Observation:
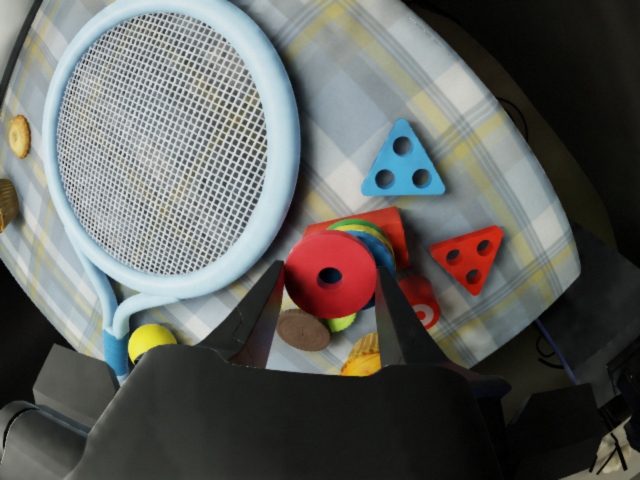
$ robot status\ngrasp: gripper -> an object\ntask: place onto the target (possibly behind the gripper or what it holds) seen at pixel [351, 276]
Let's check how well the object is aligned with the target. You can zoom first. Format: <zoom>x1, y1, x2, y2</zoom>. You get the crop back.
<zoom>220, 170, 430, 380</zoom>
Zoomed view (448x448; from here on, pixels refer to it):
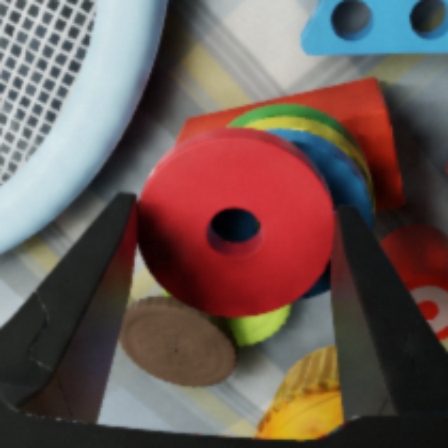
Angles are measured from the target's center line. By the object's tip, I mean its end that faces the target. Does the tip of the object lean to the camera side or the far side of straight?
It leans to the far side, by 4.6°.
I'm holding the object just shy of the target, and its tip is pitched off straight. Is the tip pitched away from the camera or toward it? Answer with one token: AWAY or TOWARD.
AWAY
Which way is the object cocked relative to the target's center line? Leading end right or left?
left
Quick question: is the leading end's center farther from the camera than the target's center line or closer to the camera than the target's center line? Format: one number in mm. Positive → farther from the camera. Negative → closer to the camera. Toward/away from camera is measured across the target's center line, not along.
-3.1
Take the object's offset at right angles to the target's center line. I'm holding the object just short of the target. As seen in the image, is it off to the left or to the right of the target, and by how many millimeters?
To the left, 10.3 mm
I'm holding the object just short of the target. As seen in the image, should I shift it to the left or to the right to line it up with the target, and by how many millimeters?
To the right, 10.3 mm
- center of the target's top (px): [280, 227]
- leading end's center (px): [236, 218]
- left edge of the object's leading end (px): [140, 207]
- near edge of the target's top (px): [292, 140]
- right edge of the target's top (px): [373, 238]
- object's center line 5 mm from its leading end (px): [235, 228]
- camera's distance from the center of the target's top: 15.8 cm
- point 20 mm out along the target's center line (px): [276, 274]
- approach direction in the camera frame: [0.12, -0.39, 0.91]
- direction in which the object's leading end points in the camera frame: [0.07, -0.33, 0.94]
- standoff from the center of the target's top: 4.0 mm
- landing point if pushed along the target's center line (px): [237, 210]
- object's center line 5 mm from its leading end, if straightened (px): [234, 229]
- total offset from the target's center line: 10.8 mm
